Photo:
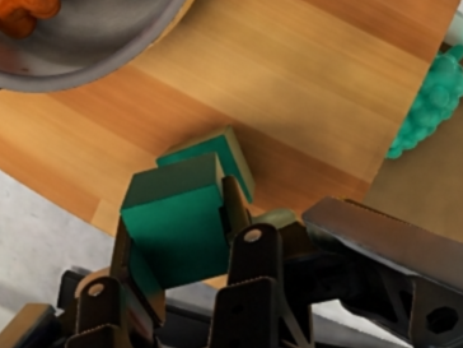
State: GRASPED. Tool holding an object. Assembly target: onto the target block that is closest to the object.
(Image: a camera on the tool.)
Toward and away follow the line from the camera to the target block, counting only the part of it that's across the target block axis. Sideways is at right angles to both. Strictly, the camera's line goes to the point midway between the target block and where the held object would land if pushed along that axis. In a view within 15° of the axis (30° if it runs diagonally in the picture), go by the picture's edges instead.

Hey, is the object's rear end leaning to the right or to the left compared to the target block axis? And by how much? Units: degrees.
Right, 10°

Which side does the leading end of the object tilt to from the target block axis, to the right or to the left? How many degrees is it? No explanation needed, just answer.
Left, 10°

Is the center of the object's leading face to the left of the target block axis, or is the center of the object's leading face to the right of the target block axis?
Left

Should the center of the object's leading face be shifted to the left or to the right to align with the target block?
Right

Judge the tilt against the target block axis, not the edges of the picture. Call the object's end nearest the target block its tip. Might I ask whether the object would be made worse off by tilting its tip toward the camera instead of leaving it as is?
Yes

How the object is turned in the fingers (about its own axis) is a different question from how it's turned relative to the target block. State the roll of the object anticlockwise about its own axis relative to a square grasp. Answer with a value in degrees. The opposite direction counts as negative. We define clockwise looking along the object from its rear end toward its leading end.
-5

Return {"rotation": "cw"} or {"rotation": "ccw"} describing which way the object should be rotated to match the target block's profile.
{"rotation": "ccw"}

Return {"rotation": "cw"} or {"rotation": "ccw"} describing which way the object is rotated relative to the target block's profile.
{"rotation": "cw"}
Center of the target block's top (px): [203, 182]
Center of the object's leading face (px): [188, 200]
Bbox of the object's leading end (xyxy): [132, 150, 242, 247]
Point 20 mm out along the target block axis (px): [195, 196]
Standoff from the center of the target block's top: 27 mm
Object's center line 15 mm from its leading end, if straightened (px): [180, 214]
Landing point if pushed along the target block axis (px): [199, 181]
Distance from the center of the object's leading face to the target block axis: 2 mm
